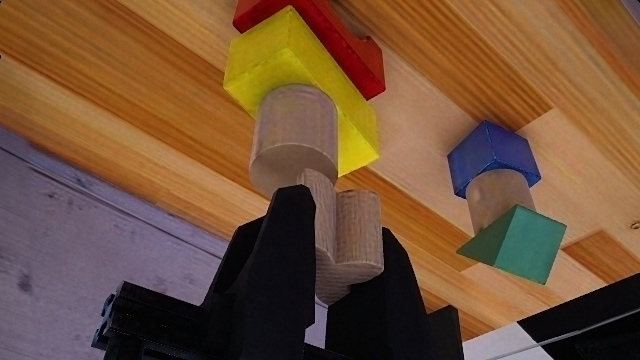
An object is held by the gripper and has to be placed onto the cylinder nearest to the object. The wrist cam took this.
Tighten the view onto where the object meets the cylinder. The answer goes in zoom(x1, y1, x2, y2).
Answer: zoom(190, 30, 480, 320)
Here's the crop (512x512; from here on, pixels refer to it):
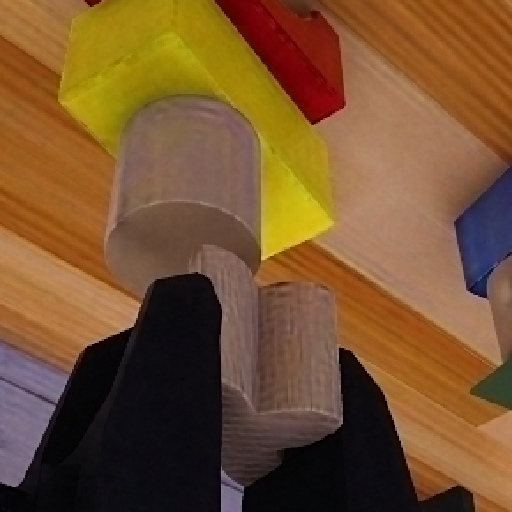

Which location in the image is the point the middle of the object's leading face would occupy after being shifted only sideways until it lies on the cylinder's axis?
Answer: (178, 325)

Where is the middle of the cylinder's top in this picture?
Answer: (182, 258)

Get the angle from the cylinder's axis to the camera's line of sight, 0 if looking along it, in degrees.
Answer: 47 degrees

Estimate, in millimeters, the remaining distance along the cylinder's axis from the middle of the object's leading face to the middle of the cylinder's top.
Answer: 15.7 mm

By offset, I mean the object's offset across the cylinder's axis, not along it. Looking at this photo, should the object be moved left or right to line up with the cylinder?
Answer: It should be moved left.

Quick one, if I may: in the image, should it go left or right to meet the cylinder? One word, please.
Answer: left

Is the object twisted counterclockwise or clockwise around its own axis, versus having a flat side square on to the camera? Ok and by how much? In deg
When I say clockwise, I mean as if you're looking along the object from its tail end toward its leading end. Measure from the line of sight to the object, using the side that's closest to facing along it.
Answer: clockwise, 24 degrees

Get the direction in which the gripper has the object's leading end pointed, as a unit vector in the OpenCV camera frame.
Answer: [0.03, -0.74, 0.67]

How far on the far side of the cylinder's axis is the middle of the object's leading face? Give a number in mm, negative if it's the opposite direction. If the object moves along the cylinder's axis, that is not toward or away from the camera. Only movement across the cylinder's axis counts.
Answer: -4.5

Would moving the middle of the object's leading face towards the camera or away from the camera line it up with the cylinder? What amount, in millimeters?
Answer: away, 4.5 mm

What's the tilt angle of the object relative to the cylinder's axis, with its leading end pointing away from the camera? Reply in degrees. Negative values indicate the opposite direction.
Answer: -1

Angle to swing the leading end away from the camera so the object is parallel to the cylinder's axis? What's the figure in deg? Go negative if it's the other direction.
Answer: 1

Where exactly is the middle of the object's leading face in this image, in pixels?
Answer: (238, 310)

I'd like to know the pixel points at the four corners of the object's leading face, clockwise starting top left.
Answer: (200, 239), (343, 288), (271, 371), (139, 332)

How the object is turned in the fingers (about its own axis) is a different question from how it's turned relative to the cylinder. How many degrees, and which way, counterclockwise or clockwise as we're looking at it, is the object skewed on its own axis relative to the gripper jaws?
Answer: 11 degrees counterclockwise

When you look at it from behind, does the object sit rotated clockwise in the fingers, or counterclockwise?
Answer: counterclockwise

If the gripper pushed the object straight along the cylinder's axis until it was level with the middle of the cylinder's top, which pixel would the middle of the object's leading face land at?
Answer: (239, 243)

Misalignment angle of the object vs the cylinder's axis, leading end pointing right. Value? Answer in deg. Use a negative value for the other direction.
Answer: 1
